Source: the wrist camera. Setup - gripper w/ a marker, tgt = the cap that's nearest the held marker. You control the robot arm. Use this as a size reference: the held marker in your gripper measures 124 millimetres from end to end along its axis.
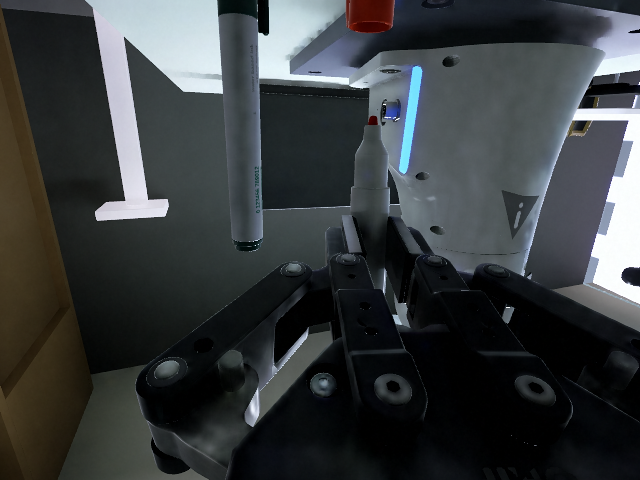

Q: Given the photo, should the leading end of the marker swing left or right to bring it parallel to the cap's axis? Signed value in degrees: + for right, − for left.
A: 1
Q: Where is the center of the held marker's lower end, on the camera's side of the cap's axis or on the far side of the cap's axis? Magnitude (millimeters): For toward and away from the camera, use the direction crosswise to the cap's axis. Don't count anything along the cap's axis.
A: far side, 5 mm
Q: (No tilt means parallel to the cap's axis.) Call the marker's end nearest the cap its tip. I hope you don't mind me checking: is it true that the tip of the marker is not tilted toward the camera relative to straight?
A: Yes
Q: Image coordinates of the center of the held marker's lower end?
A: (373, 115)
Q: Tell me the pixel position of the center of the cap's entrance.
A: (370, 26)
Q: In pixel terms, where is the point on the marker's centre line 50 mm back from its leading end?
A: (368, 231)
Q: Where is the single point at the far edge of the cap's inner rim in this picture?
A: (370, 32)
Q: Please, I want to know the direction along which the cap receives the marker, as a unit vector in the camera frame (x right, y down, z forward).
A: [0.01, -0.95, -0.31]
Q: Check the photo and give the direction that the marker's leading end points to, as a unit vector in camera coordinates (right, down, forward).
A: [0.01, -0.97, -0.24]
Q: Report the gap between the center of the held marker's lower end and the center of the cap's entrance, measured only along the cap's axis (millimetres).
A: 32 mm
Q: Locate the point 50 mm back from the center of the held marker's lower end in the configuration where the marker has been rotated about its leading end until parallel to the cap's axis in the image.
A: (366, 229)
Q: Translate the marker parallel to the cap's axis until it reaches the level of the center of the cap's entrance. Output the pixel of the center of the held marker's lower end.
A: (378, 30)
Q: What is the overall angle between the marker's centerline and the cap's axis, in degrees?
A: 4 degrees
